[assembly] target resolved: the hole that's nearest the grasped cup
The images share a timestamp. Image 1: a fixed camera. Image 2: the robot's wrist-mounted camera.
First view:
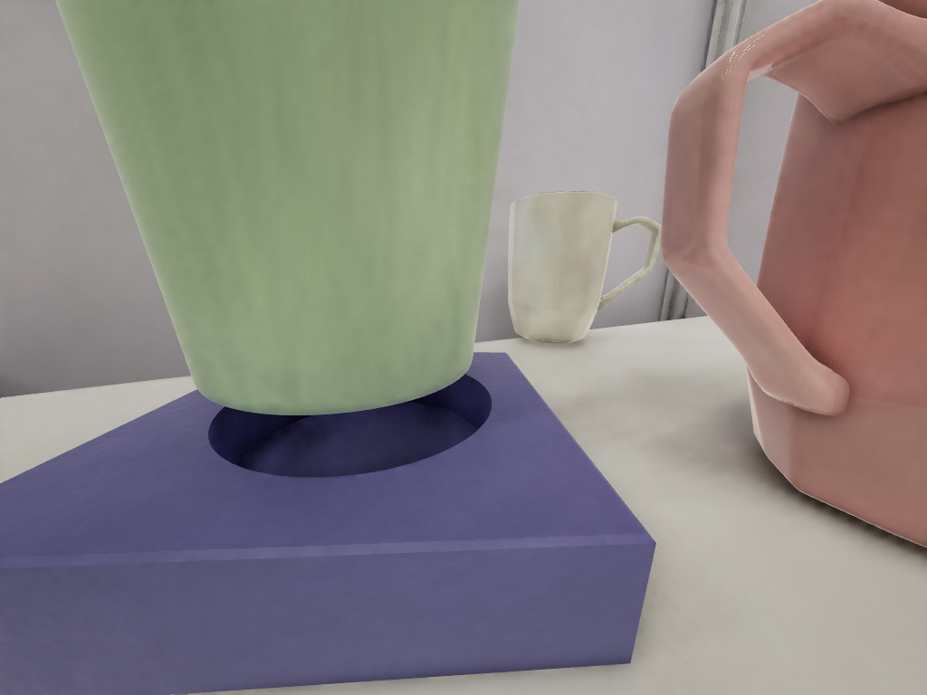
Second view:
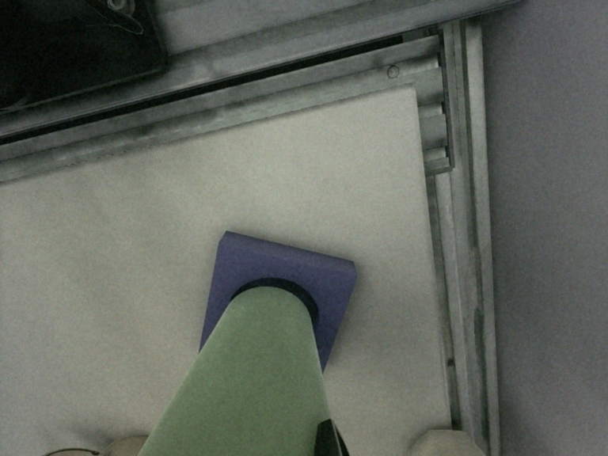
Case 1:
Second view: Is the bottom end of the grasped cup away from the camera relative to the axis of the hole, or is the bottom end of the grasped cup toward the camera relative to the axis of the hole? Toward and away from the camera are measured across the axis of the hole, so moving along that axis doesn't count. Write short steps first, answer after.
The second view: leading end at (267, 323), hole at (272, 318)
The first view: leading end at (352, 365), hole at (367, 396)
Let g be the gap along the axis, d the offset away from the second view's camera, and s the offset to the right in the second view
s ≈ -2.9 mm
In the second view it looks 3.4 mm out along the axis: 0.58 g + 0.81 d + 0.01 s = 3.4
In the first view it looks 8.2 mm out along the axis: 0.92 g - 0.07 d + 0.38 s = 8.2
Solving: g = 9.9 mm, d = -2.9 mm
Answer: toward

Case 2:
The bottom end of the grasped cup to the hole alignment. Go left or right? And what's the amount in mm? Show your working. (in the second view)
Leading end at (267, 323), hole at (272, 318)
Gap along the axis ≈ 9.9 mm
Pushed straight in, it lands at (269, 314)
Its miss has a component of 4.0 px left
Scale that way ≈ 1.38 px/mm
Offset = 4.0 / 1.38 = 2.9 mm
Answer: 2.9 mm right

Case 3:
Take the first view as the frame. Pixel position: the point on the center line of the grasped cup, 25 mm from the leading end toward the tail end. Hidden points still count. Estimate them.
(346, 264)

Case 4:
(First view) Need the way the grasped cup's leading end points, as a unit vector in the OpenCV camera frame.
[-0.02, 0.97, 0.24]

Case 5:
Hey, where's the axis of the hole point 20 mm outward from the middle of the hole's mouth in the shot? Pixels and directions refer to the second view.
(269, 336)

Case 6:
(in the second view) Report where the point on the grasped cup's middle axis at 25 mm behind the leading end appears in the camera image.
(263, 347)

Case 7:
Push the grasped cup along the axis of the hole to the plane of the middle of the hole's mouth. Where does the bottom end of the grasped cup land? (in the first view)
(355, 401)
